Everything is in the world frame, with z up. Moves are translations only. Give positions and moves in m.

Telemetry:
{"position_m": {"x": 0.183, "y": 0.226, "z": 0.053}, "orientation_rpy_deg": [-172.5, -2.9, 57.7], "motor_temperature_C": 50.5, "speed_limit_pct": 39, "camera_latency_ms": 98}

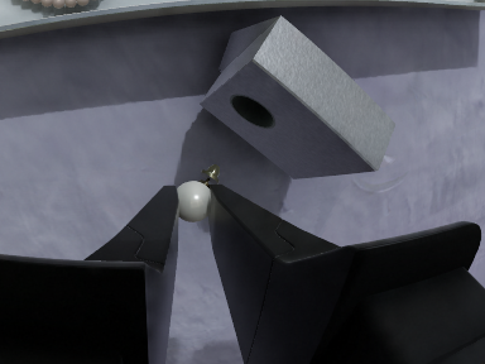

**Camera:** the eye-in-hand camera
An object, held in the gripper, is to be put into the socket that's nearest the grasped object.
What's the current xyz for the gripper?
{"x": 0.183, "y": 0.226, "z": 0.053}

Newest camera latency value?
98 ms
